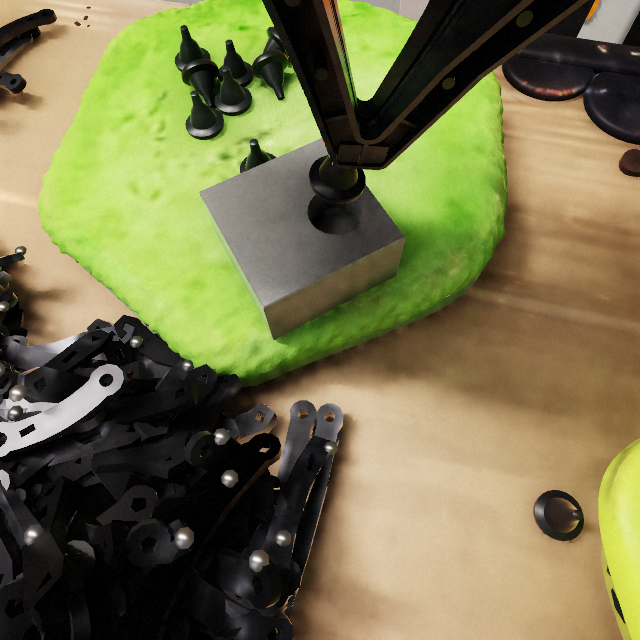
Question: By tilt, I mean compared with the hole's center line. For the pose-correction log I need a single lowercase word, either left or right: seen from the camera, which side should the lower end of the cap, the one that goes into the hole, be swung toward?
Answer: right

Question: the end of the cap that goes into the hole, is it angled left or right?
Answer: left

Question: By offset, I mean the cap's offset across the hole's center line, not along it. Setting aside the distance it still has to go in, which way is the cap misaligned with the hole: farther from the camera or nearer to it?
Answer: Nearer

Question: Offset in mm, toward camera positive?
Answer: 1.5 mm
